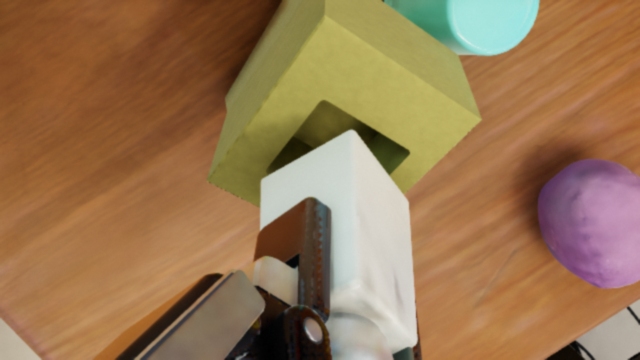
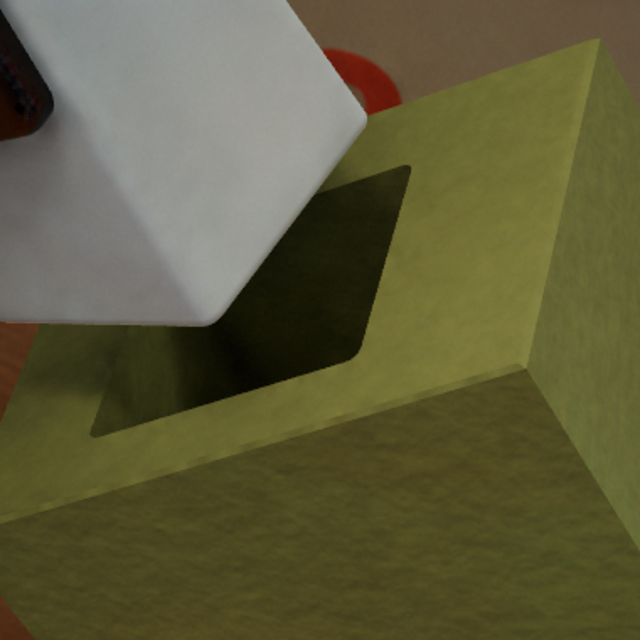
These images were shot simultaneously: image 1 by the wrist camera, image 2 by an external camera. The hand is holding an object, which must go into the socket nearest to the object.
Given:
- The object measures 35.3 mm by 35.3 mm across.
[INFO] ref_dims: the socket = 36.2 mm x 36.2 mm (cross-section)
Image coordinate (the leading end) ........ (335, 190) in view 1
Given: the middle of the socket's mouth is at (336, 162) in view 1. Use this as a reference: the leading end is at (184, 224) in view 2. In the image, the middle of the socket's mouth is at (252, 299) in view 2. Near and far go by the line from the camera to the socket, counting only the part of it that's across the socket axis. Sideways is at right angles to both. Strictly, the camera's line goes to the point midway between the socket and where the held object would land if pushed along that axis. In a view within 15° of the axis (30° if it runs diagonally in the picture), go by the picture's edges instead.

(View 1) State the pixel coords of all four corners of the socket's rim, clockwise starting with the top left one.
(322, 98), (412, 152), (348, 216), (264, 172)
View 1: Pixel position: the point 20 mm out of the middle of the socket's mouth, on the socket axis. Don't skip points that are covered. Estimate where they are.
(336, 201)
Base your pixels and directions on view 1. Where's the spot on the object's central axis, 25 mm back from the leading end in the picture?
(337, 244)
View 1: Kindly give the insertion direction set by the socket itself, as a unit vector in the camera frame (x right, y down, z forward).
[0.03, -0.63, 0.77]
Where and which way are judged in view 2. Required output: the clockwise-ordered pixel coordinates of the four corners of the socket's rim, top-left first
(158, 246), (414, 161), (358, 358), (86, 440)
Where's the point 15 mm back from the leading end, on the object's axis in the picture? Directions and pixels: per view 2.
(120, 122)
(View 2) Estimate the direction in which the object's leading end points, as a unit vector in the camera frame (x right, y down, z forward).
[0.43, 0.71, 0.56]
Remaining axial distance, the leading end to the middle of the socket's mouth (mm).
12.9 mm
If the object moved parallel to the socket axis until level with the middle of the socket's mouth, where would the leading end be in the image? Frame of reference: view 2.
(240, 306)
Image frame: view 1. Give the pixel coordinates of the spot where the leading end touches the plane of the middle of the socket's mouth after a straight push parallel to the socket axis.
(335, 166)
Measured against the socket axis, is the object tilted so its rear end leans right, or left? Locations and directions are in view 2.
Right
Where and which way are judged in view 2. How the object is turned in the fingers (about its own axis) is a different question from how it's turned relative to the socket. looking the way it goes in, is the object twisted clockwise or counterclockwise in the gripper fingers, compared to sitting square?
clockwise
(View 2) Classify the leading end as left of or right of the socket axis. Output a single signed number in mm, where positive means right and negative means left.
-1.6
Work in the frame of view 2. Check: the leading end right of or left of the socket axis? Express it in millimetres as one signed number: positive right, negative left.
-1.6
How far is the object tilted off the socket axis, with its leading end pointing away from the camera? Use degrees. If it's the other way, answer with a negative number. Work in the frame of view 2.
1
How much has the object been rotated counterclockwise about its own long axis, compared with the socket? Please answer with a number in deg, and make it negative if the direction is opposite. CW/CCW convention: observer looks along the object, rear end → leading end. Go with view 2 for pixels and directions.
-22
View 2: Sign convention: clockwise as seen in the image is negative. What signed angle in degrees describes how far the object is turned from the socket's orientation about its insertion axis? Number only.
-22
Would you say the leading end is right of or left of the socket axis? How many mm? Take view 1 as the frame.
0.2 mm left
